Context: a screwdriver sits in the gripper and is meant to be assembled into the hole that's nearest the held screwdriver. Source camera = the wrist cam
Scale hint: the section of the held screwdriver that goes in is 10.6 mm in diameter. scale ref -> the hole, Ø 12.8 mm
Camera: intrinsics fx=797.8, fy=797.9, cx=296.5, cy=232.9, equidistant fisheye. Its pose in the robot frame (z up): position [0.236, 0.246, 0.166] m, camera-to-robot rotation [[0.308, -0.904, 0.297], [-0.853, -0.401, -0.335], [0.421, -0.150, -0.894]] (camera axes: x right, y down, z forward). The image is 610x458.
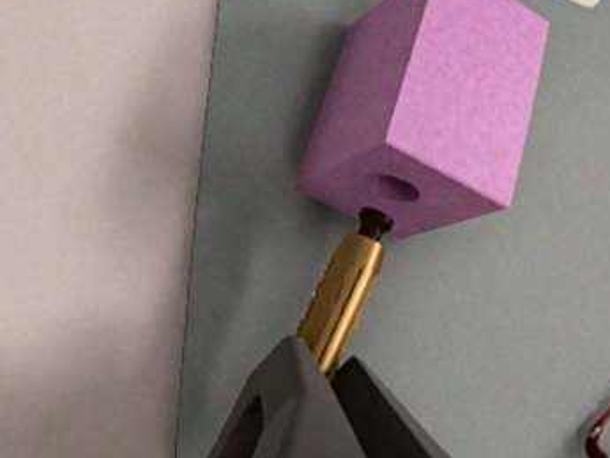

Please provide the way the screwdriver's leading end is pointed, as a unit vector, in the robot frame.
[0.99, -0.11, 0.05]
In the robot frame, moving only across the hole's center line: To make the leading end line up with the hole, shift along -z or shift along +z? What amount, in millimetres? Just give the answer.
+z, 2.0 mm
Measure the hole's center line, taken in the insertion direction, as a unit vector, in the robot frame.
[1.00, 0.00, 0.00]
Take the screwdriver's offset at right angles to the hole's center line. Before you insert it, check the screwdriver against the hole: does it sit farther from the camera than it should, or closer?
Farther
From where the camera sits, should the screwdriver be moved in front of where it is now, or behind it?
in front
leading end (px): (377, 215)
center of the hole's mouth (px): (391, 188)
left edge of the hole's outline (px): (362, 179)
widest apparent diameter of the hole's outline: 61 px
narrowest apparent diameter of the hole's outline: 23 px
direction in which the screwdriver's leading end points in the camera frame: [0.42, -0.86, 0.29]
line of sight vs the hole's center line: 68°
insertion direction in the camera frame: [0.31, -0.90, 0.30]
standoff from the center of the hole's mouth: 6.1 mm
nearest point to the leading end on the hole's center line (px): (383, 214)
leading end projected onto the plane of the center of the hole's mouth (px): (385, 189)
